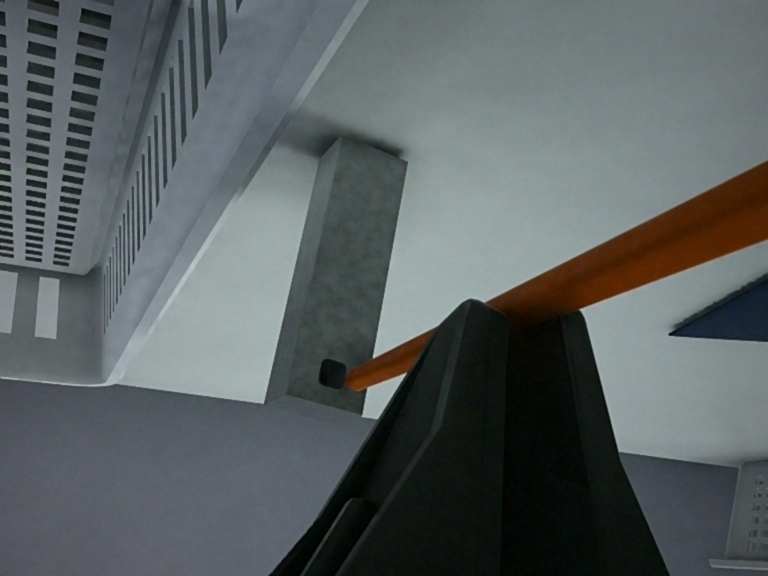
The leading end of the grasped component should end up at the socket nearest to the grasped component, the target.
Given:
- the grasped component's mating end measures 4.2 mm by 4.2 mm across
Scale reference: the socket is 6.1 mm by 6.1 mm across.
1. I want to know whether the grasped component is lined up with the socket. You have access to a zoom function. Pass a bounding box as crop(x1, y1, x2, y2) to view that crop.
crop(290, 290, 430, 430)
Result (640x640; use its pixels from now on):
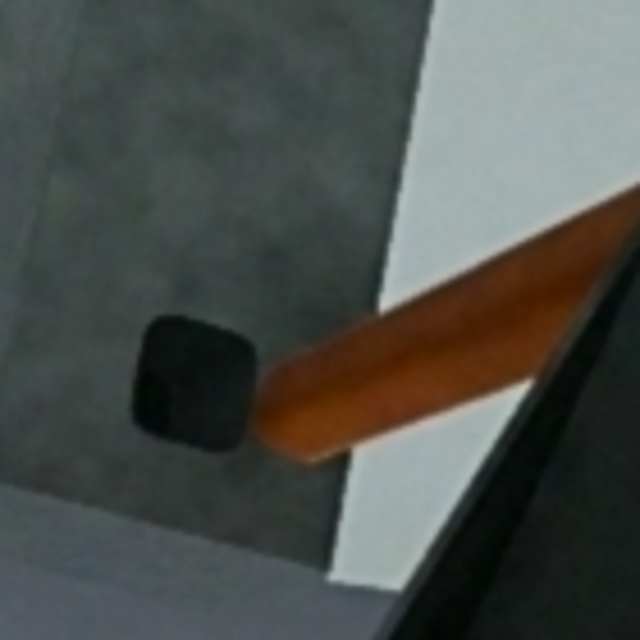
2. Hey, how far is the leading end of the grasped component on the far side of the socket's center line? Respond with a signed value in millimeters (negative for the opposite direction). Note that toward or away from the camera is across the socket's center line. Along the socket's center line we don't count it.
2.0
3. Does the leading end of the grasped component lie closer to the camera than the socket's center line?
No
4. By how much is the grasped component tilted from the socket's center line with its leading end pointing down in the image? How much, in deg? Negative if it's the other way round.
1
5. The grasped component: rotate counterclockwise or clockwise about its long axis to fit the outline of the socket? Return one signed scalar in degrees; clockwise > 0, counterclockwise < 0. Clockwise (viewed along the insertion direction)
-14
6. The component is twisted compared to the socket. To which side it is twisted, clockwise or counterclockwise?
Clockwise
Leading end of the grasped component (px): x=290, y=415
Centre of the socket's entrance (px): x=194, y=383
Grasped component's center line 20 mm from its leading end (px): x=484, y=330
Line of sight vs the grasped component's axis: 27°
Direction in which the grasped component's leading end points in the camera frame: [-0.44, 0.28, 0.85]
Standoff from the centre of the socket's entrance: 4.3 mm
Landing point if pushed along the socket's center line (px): x=254, y=429
